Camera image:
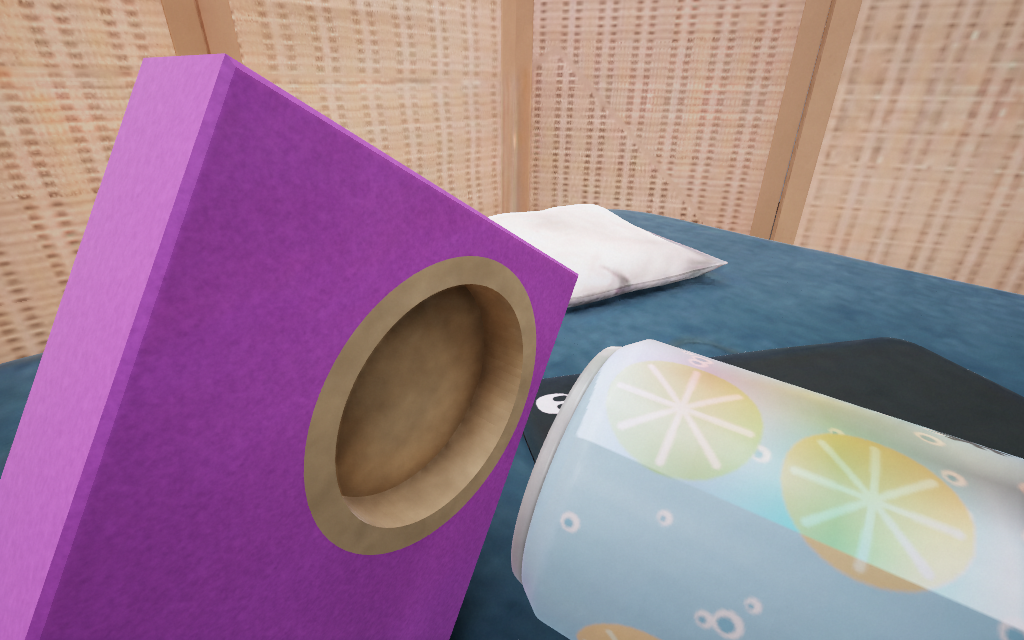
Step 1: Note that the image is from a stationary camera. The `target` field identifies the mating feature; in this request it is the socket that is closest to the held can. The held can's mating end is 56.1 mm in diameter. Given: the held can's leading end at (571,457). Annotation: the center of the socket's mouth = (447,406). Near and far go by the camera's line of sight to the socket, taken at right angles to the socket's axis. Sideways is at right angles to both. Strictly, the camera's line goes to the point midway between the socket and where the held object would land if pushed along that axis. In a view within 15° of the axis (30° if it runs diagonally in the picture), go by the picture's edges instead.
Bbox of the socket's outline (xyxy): [335, 284, 522, 527]
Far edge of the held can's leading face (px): (589,469)
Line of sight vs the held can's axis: 77.8°
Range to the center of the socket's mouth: 11.9 cm
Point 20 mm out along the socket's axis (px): (511,441)
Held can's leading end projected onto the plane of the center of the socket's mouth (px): (450,394)
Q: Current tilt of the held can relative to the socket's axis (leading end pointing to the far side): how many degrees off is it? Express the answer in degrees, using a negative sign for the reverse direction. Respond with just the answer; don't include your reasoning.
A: -8.4
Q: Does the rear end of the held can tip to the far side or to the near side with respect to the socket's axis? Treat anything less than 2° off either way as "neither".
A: Far side
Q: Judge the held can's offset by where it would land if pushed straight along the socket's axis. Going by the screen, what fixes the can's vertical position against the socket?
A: Bring it lower
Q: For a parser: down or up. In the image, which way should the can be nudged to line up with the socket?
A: down
